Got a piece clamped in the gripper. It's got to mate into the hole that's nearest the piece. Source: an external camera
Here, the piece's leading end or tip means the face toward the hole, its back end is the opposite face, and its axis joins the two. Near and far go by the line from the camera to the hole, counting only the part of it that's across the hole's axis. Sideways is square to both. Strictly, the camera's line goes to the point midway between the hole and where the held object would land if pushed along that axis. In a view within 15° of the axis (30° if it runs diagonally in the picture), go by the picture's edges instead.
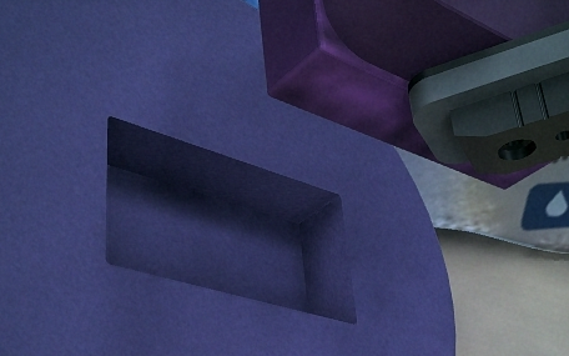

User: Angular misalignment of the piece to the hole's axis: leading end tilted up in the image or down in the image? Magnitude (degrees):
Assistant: 0.0 degrees

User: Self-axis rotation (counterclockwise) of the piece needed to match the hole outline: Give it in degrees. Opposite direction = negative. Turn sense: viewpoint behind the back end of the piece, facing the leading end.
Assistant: -0.7

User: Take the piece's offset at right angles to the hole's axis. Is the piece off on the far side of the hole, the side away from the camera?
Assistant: Yes

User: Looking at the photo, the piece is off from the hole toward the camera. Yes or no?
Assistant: No

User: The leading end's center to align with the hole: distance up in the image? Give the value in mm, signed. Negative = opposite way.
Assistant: -5.3

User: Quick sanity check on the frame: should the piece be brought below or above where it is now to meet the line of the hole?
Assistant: Below

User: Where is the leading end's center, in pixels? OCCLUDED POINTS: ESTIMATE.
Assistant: (385, 81)

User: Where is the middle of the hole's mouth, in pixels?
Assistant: (238, 224)

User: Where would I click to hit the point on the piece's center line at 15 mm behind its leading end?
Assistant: (441, 39)

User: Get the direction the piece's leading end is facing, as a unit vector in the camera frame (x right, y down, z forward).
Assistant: [-0.63, 0.41, 0.66]

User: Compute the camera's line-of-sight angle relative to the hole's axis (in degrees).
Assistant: 46.1

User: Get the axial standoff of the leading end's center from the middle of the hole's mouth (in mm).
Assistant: 51.2

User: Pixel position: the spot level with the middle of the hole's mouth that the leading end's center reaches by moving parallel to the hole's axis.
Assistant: (235, 198)
